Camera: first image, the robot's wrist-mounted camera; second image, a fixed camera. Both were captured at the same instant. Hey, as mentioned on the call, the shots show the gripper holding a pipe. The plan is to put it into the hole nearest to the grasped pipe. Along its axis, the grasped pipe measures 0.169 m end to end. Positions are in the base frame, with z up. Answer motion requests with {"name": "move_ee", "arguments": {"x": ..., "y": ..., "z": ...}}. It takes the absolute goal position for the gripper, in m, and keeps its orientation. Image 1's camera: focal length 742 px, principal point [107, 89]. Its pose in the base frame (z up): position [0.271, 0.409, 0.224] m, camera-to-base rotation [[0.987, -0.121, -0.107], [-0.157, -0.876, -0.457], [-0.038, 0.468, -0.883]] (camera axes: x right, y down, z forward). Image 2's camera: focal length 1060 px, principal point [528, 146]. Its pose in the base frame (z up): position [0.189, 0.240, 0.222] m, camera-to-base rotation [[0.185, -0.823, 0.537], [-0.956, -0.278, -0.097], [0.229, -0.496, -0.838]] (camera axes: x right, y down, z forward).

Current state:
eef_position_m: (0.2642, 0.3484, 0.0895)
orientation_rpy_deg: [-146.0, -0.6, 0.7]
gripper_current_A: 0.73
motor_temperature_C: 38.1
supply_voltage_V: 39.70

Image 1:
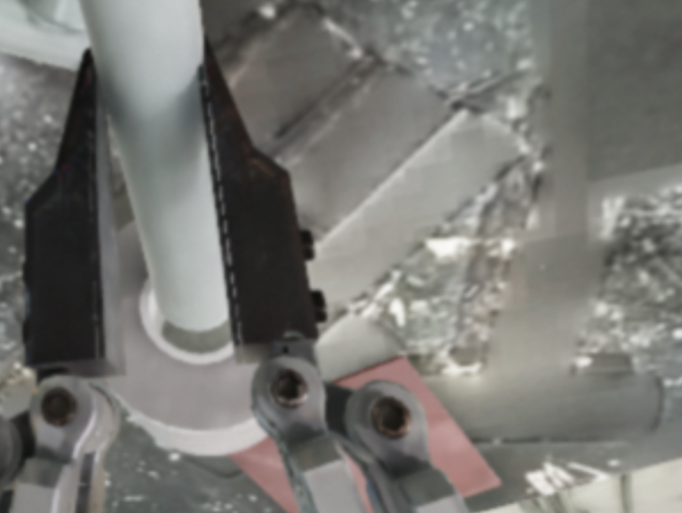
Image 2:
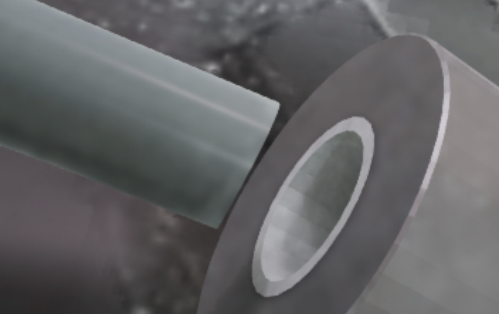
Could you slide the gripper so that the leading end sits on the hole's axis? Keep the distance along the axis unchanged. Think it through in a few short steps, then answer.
Now at (0.2642, 0.3484, 0.0895)
Move by (-0.0001, 0.0004, -0.0007)
x: 0.2642 - 0.0001 = 0.2641
y: 0.3484 + 0.0004 = 0.3488
z: 0.0895 - 0.0007 = 0.0888
=> {"name": "move_ee", "arguments": {"x": 0.2641, "y": 0.3488, "z": 0.0888}}
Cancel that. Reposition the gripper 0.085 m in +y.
{"name": "move_ee", "arguments": {"x": 0.2642, "y": 0.4334, "z": 0.0895}}
